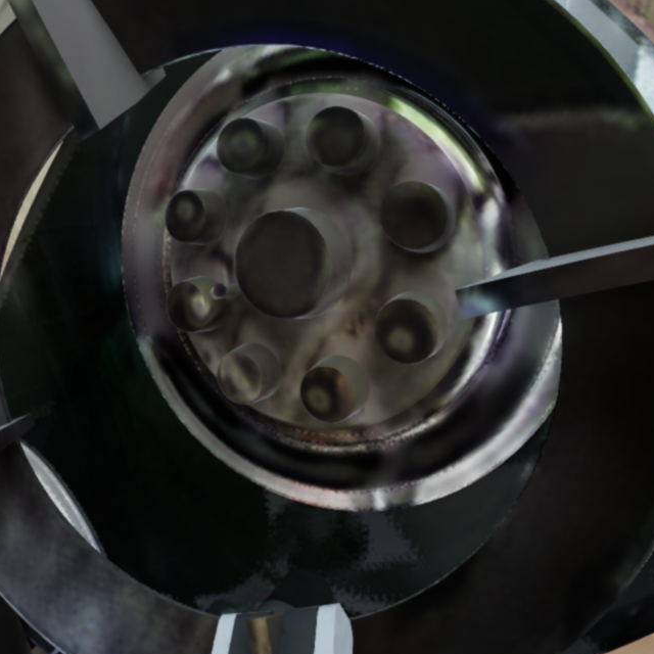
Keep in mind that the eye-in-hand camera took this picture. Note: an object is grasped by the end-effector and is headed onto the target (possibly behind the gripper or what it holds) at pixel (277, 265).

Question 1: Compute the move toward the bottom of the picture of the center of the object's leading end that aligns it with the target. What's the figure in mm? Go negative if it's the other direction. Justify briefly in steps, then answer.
Leading end at (247, 349), target at (277, 265)
Gap along the axis ≈ 34.1 mm
Pushed straight on, it lands at (296, 332)
Its miss has a component of 69.9 px toward the bottom of the picture
Scale that way ≈ 2.67 px/mm
Offset = 69.9 / 2.67 = 26.2 mm
Answer: -26.2
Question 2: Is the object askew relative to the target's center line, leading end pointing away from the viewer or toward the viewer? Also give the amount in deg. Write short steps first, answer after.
Leading end at (247, 349)
50 mm back along its center line: (177, 383)
If it were straight, that would be at (130, 393)
The difference has a component of 42.1 px toward the viewer
At about 3.09 px/mm, that's 42.1 / 3.09 = 13.6 mm
Its rear end leans asin(13.6 / 50) = 16° that way, so its leading end points away from the viewer
Answer: 16 degrees away
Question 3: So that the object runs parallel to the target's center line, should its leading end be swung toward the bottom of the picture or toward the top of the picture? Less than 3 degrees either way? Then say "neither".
neither
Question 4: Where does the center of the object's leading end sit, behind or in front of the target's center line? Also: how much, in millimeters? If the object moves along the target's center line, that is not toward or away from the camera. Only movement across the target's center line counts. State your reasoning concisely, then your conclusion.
Leading end at (247, 349), target at (277, 265)
Gap along the axis ≈ 34.1 mm
Pushed straight on, it lands at (296, 332)
Its miss has a component of 5.3 px toward the viewer
Scale that way ≈ 2.36 px/mm
Offset = 5.3 / 2.36 = 2.2 mm
Answer: 2.2 mm in front
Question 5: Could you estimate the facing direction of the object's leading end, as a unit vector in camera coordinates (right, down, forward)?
[0.28, -0.23, 0.93]
